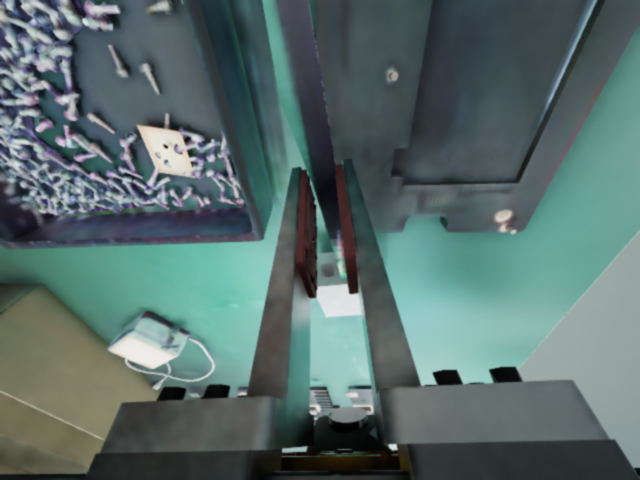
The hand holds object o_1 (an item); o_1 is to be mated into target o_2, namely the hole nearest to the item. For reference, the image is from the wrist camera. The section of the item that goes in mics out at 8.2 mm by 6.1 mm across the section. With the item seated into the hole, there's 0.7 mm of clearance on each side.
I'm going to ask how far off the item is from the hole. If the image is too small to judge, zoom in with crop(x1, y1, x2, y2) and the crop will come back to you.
crop(290, 220, 390, 320)
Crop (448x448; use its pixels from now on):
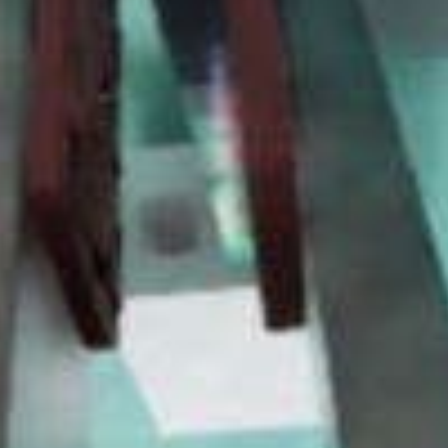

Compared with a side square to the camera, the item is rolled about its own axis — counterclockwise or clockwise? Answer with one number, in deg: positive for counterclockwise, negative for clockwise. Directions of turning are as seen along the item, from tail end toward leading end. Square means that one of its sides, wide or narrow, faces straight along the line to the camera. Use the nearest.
-6.1

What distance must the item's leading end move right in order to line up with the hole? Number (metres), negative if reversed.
-0.009

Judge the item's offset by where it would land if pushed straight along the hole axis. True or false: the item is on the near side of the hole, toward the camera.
True

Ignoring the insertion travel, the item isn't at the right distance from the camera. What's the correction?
Move it farther from the camera.

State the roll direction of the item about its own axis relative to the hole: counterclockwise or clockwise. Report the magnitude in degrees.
0.3 degrees clockwise

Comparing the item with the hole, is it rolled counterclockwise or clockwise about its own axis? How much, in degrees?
0.3 degrees clockwise
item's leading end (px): [240, 232]
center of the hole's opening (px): [167, 224]
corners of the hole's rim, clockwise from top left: [140, 197], [193, 191], [196, 253], [141, 258]
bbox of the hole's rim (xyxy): [140, 191, 196, 258]
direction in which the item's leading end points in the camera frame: [0.18, 0.60, 0.78]
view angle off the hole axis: 30.6 degrees
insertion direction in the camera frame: [0.18, 0.59, 0.79]
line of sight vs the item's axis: 30.0 degrees
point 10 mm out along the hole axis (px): [155, 187]
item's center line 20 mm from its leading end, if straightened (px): [223, 151]
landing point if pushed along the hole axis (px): [240, 235]
